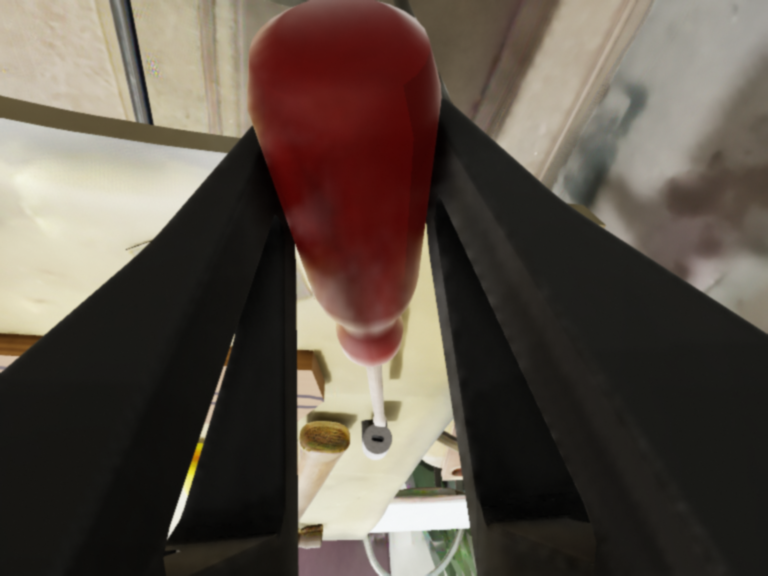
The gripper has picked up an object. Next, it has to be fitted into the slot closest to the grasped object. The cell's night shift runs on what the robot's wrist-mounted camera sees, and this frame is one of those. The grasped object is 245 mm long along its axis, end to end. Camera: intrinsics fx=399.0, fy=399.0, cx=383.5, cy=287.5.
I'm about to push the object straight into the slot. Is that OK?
No. Tilt the object's rear end 4 deg right, pivoting on its leading end. Move the object 3 mm down in the image. Then guide it straight in.
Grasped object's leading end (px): (380, 425)
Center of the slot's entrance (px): (377, 438)
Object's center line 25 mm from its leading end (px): (379, 417)
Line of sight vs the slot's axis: 10 deg
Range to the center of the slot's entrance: 30.5 cm
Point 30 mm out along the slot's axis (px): (380, 430)
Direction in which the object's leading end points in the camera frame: [0.01, 0.48, 0.87]
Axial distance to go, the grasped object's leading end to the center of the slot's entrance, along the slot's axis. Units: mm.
Hard to tell when looking along the axis: roughly 14 to 45 mm. A side view would help.
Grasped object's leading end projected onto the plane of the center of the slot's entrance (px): (377, 434)
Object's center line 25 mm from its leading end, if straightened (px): (382, 416)
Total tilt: 4 deg
